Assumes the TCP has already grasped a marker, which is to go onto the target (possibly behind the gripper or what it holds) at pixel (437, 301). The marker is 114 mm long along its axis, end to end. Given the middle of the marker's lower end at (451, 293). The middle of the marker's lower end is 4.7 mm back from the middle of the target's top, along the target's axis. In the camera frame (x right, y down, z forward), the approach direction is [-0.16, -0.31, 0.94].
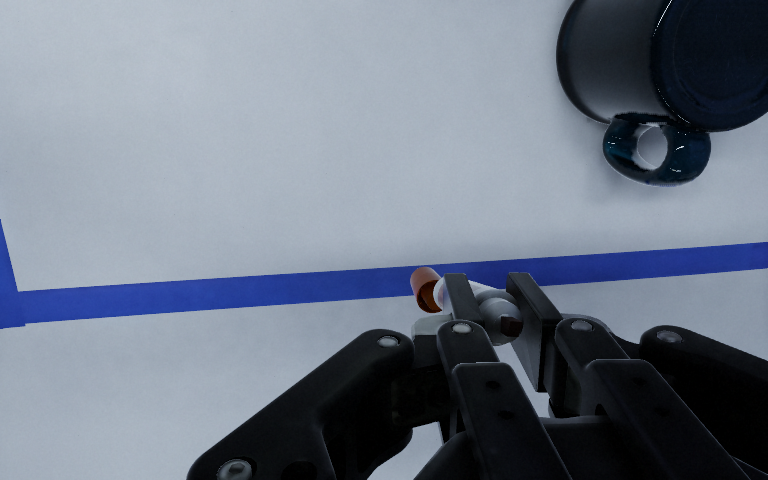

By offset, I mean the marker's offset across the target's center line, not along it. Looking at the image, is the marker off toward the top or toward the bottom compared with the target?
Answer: It's off toward the top of the image.
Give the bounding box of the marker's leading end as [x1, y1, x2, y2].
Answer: [433, 275, 469, 311]
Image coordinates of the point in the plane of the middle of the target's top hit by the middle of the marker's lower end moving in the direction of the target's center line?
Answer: (448, 289)
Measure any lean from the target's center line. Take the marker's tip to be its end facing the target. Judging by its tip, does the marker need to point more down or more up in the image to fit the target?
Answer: up
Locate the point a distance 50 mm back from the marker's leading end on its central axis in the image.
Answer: (470, 304)
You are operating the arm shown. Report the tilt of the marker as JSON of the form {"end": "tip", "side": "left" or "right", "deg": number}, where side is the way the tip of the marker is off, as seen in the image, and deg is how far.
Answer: {"end": "tip", "side": "right", "deg": 8}
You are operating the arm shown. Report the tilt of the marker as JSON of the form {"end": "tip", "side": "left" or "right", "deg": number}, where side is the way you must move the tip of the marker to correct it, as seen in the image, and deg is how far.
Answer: {"end": "tip", "side": "left", "deg": 8}
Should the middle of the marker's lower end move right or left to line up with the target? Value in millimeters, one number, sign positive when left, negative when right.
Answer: 6
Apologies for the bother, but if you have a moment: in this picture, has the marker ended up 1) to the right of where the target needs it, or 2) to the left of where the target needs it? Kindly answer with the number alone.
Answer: 1
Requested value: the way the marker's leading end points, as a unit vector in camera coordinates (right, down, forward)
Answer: [-0.01, 0.02, 1.00]
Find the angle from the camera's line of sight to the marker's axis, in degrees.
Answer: 9°
